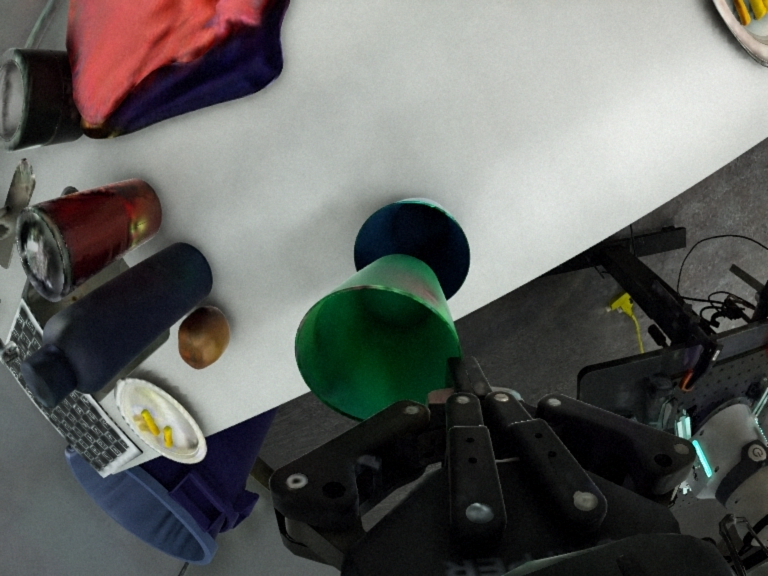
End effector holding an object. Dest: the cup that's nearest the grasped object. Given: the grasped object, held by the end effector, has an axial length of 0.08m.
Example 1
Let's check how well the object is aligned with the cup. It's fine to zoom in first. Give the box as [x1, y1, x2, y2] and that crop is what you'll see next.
[290, 100, 570, 380]
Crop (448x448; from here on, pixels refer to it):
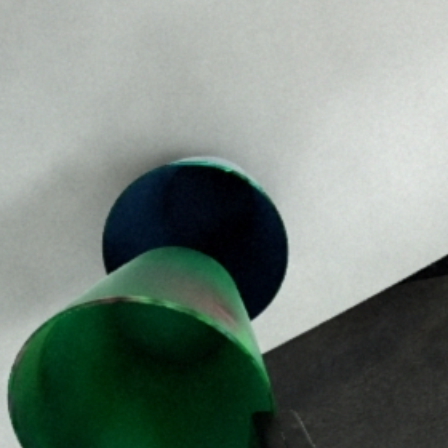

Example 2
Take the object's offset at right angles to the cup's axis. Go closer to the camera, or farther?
Closer.

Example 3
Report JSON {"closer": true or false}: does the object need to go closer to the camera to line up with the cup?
{"closer": true}

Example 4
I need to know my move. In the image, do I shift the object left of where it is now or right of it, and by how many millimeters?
Right of it, 2 mm

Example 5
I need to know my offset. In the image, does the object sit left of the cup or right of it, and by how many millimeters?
Left of it, 2 mm

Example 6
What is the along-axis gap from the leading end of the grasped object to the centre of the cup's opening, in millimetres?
20 mm

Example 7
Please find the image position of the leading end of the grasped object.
(175, 307)

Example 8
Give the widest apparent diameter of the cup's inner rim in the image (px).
182 px

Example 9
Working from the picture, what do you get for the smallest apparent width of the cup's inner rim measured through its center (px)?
169 px

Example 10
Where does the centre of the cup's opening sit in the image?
(194, 254)

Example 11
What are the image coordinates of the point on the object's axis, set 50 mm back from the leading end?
(156, 371)

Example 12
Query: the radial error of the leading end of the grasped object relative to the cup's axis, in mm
16 mm
